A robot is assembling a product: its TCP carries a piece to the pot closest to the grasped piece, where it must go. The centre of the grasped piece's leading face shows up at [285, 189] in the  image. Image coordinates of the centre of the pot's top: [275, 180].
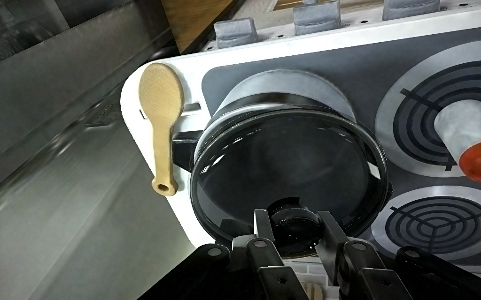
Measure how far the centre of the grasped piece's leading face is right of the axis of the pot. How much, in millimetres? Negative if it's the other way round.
7.4
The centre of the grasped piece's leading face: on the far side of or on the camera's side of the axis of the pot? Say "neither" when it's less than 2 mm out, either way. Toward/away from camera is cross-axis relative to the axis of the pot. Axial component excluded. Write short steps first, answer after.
Leading end at [285, 189], pot at [275, 180]
Gap along the axis ≈ 24.6 mm
Pushed straight on, it lands at [289, 163]
Its miss has a component of 18.9 px towards the camera
Scale that way ≈ 1.03 px/mm
Offset = 18.9 / 1.03 = 18.3 mm
So: camera's side
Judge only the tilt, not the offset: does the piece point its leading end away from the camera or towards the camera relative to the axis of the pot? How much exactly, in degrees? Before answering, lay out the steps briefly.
Leading end at [285, 189]
30 mm back along its center line: [292, 228]
If it were straight, that would be at [280, 229]
The difference has a component of 1.5 px towards the camera
At about 1.13 px/mm, that's 1.5 / 1.13 = 1.3 mm
Its rear end leans asin(1.3 / 30) = 2° that way, so its leading end points away from the camera
So: away, 2 degrees
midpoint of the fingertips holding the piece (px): [289, 226]
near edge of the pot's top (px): [285, 105]
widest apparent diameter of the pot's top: 177 px
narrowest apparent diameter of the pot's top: 126 px
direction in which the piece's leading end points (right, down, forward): [-0.01, -0.60, 0.80]
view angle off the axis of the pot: 45 degrees
